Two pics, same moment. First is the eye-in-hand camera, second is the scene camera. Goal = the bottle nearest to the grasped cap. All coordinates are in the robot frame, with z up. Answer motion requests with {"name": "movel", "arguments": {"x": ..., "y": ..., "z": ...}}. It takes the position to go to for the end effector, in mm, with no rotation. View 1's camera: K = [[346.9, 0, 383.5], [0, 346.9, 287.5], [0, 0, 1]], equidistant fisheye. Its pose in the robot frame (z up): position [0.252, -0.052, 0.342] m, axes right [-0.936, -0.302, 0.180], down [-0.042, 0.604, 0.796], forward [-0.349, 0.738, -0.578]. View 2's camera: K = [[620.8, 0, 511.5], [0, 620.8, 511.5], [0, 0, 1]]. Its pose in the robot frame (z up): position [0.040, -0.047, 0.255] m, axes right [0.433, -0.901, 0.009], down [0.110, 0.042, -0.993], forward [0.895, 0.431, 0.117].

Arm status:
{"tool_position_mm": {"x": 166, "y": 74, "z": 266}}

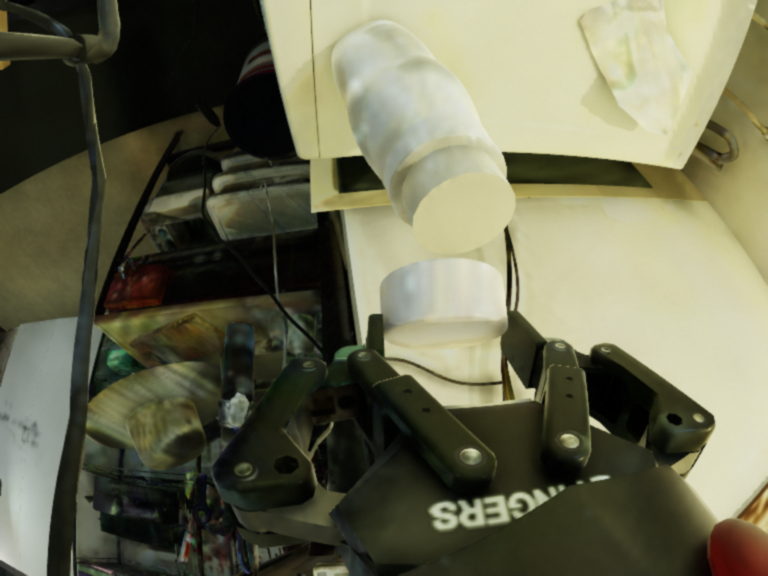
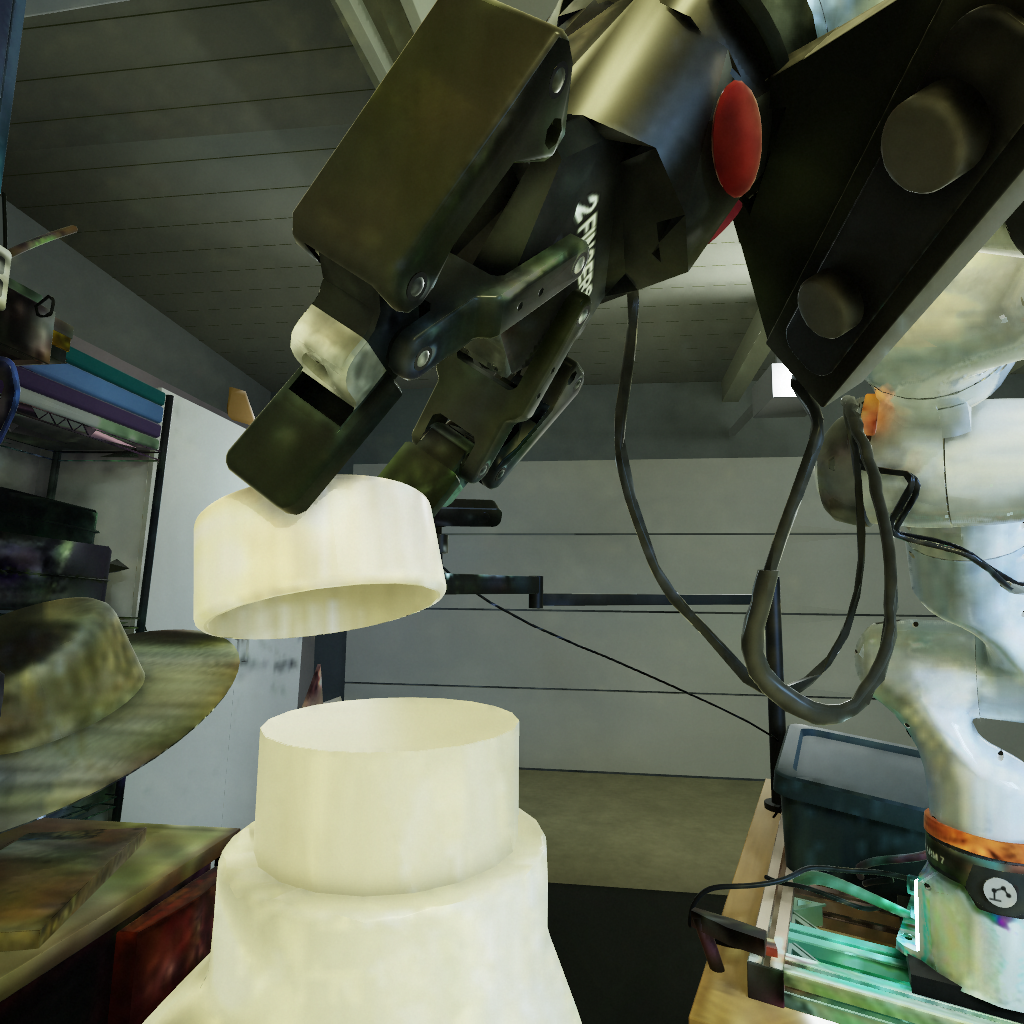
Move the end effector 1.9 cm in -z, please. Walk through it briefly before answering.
Now at {"x": 166, "y": 74, "z": 266}
Move by {"x": 0, "y": 0, "z": -19}
x: 166 + 0 = 166
y: 74 + 0 = 74
z: 266 - 19 = 247
=> {"name": "movel", "arguments": {"x": 166, "y": 74, "z": 247}}
